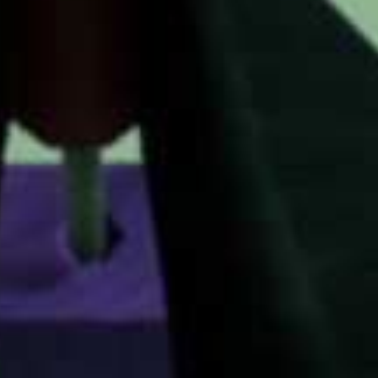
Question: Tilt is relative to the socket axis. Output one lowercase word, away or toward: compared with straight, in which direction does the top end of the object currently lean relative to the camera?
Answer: away

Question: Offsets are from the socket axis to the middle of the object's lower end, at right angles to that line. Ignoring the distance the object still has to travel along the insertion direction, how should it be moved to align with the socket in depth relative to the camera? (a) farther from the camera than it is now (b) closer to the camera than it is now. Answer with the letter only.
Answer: a

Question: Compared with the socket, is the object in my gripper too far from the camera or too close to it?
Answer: It's too close to the camera.
